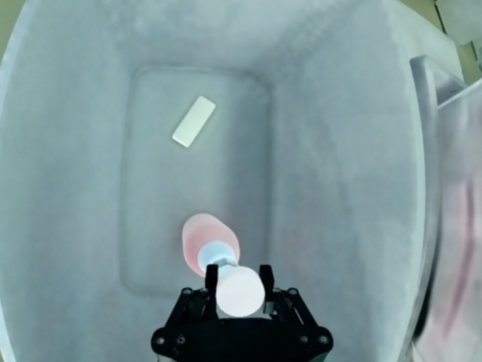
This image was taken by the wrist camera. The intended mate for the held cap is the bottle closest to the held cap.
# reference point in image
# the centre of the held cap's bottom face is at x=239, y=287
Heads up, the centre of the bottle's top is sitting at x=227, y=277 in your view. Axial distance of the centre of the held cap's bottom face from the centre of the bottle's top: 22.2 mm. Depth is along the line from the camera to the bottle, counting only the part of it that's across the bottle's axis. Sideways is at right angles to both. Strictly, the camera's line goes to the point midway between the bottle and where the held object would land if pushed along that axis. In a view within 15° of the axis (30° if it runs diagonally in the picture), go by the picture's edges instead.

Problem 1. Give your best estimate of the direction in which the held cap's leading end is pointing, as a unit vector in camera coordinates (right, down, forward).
[0.02, 0.11, 0.99]

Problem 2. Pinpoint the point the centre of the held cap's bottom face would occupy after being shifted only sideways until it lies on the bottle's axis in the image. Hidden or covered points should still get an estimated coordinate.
x=233, y=288

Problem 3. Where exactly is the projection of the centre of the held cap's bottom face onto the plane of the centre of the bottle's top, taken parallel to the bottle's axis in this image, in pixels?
x=232, y=276

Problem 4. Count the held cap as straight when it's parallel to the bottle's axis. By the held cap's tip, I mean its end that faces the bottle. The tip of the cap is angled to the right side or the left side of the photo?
It is angled to the right side.

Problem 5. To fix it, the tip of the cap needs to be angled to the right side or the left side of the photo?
It needs to be angled to the left side.

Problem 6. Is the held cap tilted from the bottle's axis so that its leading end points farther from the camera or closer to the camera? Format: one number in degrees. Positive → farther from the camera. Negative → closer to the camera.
+6

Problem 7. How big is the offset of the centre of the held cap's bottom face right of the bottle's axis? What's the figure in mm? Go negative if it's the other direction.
+3.8

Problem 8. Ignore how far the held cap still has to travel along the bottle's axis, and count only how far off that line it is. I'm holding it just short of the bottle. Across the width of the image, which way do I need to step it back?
To the left.
